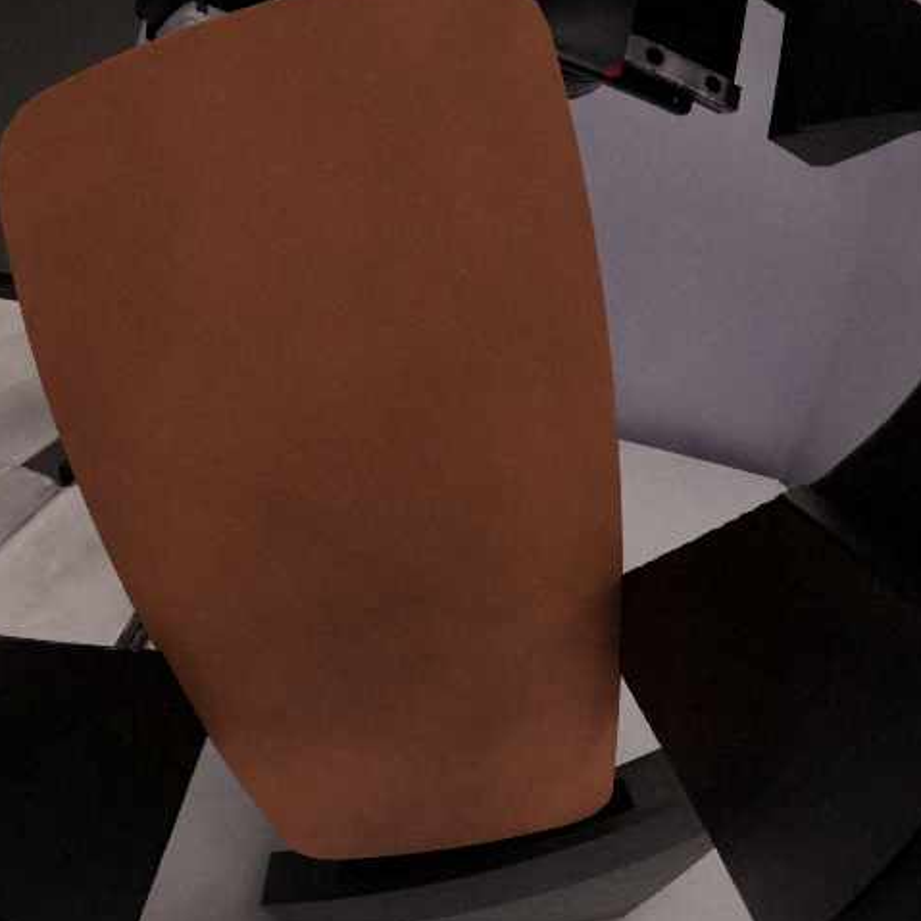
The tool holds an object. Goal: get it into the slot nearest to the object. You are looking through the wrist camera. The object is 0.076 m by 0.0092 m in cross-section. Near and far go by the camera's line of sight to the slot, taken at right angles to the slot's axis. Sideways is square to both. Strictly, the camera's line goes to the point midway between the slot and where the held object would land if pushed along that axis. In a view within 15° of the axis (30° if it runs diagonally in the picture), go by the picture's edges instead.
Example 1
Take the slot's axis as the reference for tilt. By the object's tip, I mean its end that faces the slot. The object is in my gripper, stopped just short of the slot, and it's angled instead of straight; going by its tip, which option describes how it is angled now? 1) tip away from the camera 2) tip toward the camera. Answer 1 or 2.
1

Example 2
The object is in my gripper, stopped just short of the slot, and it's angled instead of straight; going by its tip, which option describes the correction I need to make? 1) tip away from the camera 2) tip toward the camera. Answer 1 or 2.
2

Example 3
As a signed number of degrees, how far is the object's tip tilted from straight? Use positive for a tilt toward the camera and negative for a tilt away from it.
-8°

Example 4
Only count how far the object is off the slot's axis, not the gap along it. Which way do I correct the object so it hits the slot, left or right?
right

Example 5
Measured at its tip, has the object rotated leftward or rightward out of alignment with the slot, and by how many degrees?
Leftward, 8°
